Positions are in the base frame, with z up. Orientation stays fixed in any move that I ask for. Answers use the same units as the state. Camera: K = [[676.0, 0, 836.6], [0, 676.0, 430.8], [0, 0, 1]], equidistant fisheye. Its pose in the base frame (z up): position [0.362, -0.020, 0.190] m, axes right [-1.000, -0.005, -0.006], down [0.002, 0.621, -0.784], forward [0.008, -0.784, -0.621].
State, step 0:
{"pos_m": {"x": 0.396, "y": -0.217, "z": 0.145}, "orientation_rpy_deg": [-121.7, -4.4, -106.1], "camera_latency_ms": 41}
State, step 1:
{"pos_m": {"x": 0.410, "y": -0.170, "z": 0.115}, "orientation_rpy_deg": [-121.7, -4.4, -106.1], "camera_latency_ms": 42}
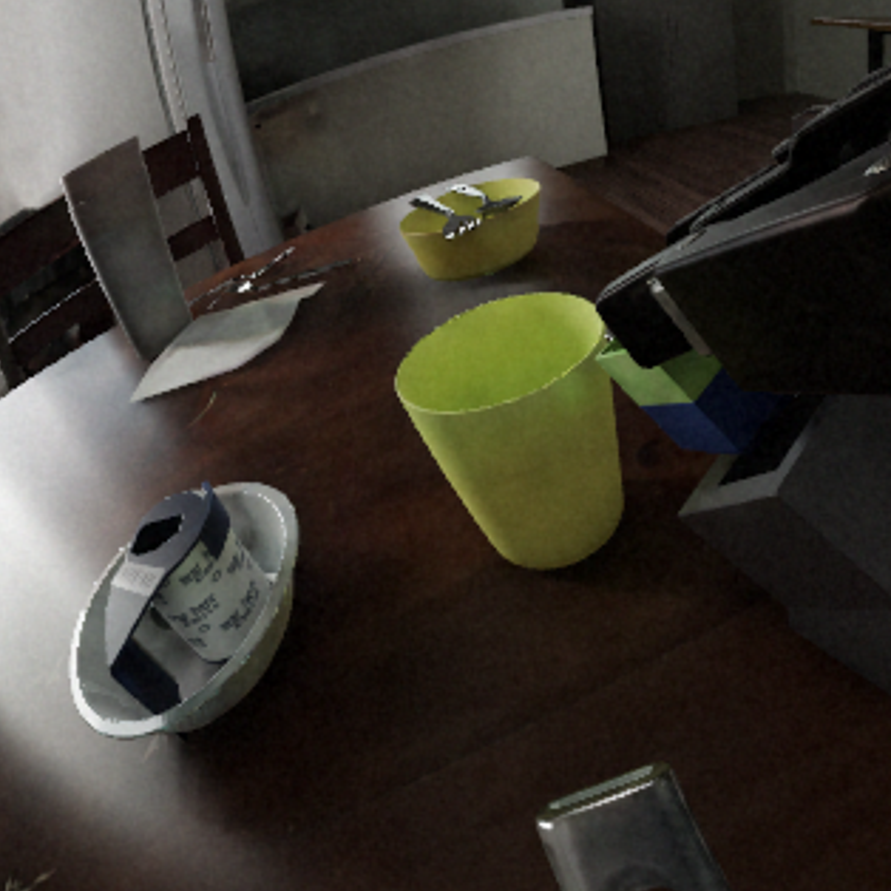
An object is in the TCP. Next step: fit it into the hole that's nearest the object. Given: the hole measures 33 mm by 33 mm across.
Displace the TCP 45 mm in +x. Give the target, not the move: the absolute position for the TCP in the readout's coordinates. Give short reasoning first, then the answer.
Now at {"x": 0.410, "y": -0.170, "z": 0.115}
Move by {"x": 0.045, "y": 0.000, "z": 0.000}
x: 0.410 + 0.045 = 0.455
y: -0.170 + 0.000 = -0.170
z: 0.115 + 0.000 = 0.115
Final answer: {"x": 0.455, "y": -0.170, "z": 0.115}

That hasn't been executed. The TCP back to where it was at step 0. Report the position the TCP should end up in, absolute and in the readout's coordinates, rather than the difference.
{"x": 0.396, "y": -0.217, "z": 0.145}
